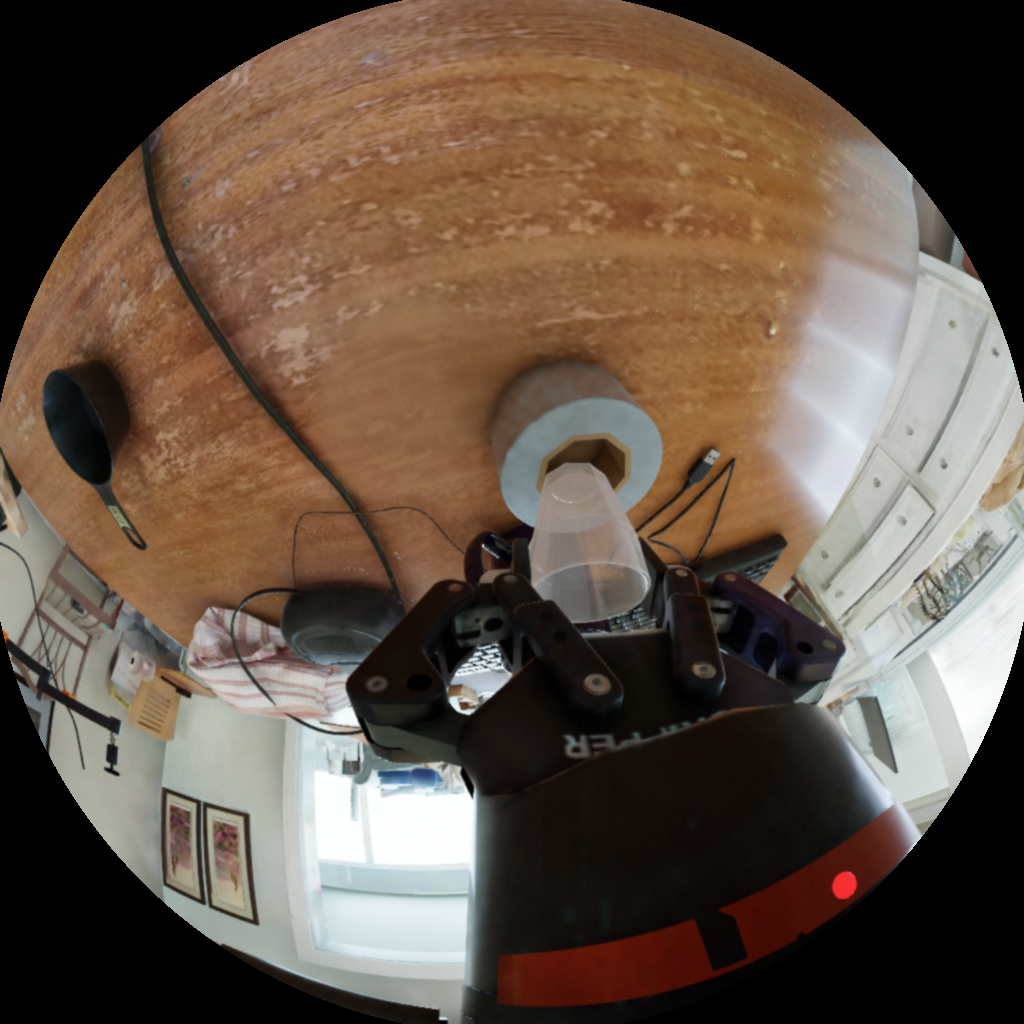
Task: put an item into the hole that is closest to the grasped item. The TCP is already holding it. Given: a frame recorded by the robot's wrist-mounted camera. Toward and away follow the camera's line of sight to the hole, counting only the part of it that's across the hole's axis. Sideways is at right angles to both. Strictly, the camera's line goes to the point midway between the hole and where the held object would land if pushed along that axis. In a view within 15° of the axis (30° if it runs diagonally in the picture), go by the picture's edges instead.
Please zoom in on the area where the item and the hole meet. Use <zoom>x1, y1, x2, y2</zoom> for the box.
<zoom>480, 360, 710, 590</zoom>
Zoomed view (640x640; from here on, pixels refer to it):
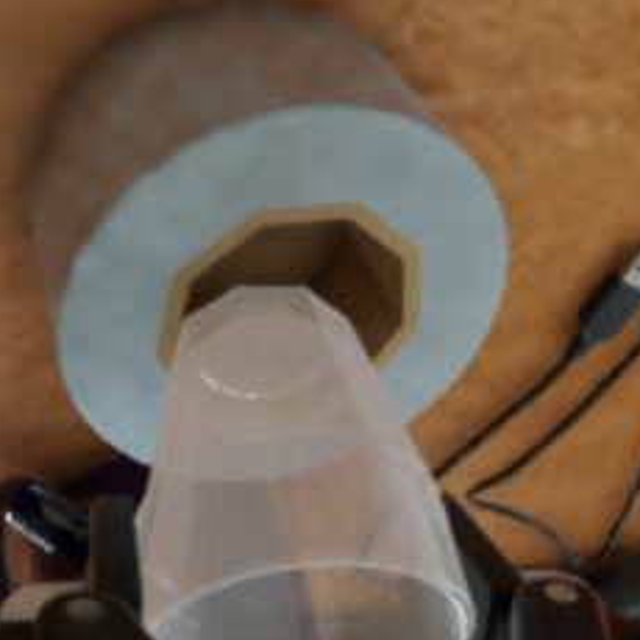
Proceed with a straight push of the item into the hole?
No. Swing the item's tail end 9° to the right, pivoting on its leading end. Move the item 8 mm to the right and 4 mm away from the viewer. Then slide it straight in.
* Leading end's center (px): (262, 350)
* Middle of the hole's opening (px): (294, 320)
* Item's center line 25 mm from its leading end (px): (277, 454)
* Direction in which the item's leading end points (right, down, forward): [0.01, -0.74, 0.67]
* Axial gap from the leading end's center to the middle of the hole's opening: 9 mm
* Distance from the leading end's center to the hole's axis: 9 mm
